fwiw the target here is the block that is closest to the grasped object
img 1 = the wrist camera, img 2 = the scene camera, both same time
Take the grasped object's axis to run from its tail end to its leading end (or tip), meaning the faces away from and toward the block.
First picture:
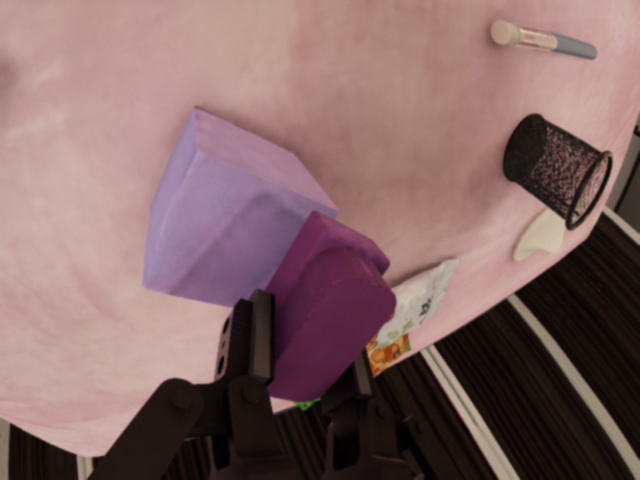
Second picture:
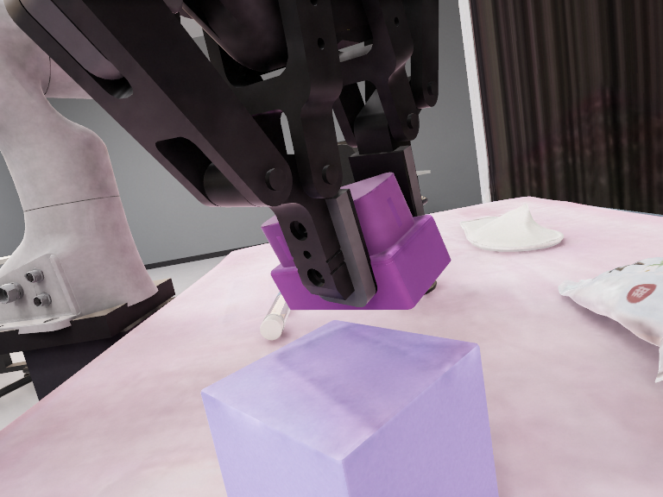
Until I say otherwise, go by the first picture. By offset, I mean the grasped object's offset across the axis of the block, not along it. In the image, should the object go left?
Yes
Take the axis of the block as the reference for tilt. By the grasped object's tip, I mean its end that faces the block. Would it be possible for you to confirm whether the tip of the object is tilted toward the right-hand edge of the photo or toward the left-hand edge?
It is tilted toward the right-hand edge.
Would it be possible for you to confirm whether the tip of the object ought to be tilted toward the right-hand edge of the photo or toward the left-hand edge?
It ought to be tilted toward the left-hand edge.
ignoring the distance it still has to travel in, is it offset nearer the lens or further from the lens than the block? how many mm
further from the lens, 14.1 mm
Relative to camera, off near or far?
Far
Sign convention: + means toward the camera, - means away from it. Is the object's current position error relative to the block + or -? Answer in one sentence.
The error is -.
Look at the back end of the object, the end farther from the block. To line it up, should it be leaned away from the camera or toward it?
Away
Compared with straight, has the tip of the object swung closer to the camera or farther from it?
farther
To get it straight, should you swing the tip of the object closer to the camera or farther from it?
closer
